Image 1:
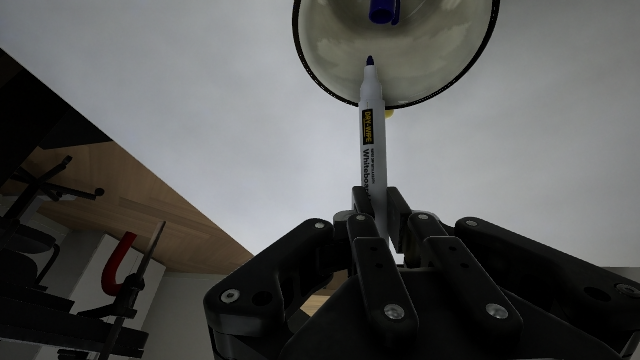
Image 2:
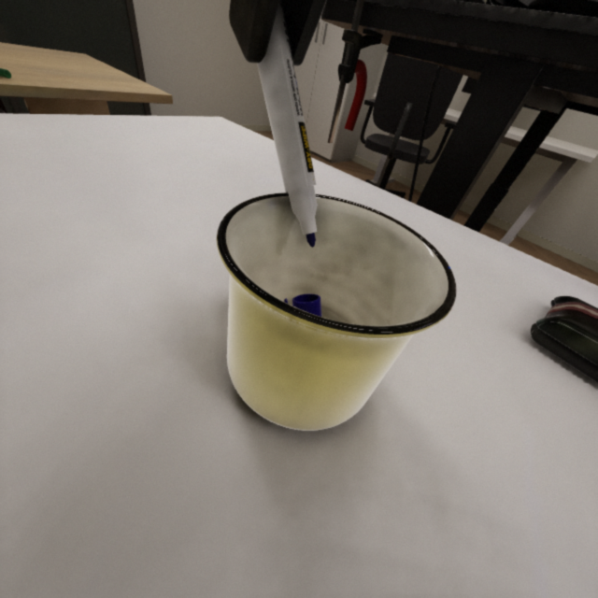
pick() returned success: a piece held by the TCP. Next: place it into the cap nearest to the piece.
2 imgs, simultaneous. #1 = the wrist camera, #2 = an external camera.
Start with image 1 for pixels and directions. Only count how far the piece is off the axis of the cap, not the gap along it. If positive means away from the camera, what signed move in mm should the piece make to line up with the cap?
+3.2 mm
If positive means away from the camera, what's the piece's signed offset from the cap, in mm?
-3.2 mm
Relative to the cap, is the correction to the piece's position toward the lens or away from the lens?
Away from the lens
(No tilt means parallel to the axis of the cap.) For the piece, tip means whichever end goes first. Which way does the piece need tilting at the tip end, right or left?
Right
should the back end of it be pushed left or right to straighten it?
left
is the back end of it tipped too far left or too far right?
right
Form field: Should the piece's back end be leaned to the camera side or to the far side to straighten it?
The back end should be leaned 3° to the camera side.
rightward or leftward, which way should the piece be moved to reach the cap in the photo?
rightward
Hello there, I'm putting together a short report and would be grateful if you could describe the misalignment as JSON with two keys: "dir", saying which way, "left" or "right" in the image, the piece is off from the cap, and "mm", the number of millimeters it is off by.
{"dir": "left", "mm": 4.7}
